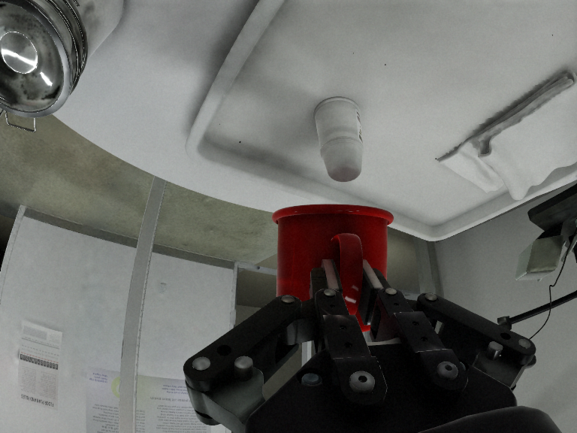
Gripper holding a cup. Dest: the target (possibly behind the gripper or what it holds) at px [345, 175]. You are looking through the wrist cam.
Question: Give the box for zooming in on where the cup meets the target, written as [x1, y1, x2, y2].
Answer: [270, 100, 440, 270]
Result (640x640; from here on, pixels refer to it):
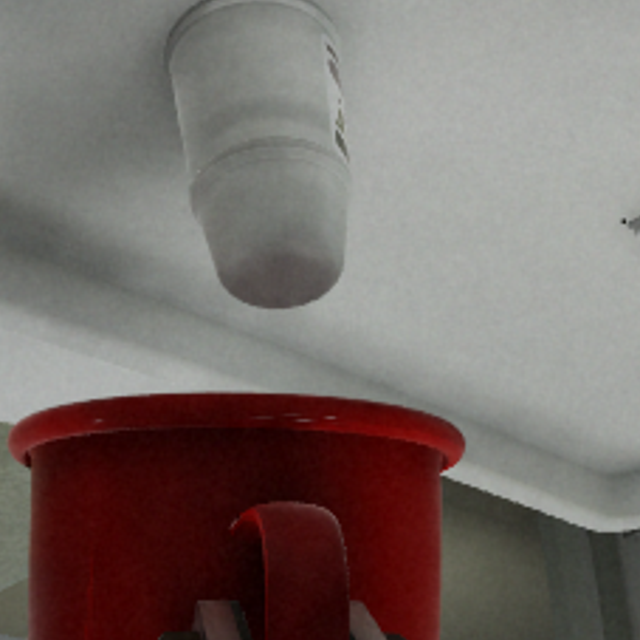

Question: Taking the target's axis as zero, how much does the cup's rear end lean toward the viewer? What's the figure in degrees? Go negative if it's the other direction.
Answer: -16

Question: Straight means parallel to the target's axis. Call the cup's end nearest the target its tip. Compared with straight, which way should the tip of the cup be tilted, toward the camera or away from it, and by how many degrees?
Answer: Away from the camera, 16°

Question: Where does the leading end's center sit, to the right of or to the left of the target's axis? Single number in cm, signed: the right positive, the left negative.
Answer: -1.23

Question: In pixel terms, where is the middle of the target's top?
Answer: (282, 283)

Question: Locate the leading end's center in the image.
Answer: (235, 436)

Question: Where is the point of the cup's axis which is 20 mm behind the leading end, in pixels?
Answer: (235, 535)

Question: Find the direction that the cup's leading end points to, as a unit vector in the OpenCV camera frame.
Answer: [0.03, -0.98, 0.17]

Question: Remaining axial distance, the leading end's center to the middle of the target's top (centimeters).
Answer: 3.52 cm
